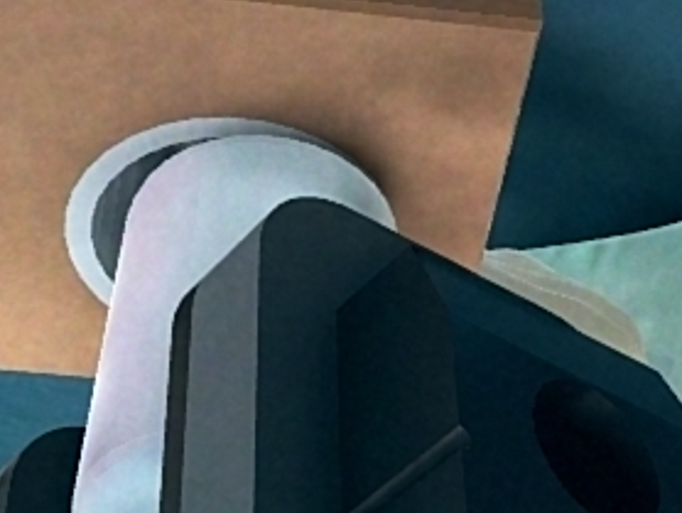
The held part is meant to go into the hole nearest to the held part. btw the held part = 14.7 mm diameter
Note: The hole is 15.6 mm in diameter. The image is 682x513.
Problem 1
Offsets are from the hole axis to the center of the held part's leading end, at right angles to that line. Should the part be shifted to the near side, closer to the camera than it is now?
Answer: No

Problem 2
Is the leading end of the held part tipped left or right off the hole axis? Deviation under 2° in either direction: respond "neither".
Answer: neither
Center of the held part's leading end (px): (263, 223)
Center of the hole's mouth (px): (231, 240)
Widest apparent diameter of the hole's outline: 280 px
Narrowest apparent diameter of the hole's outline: 193 px
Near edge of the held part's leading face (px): (272, 124)
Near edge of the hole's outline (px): (238, 138)

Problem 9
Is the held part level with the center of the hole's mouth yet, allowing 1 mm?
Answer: Yes
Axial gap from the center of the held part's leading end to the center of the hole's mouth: 0.0007 m
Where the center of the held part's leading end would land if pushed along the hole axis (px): (264, 215)
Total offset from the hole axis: 0.0028 m
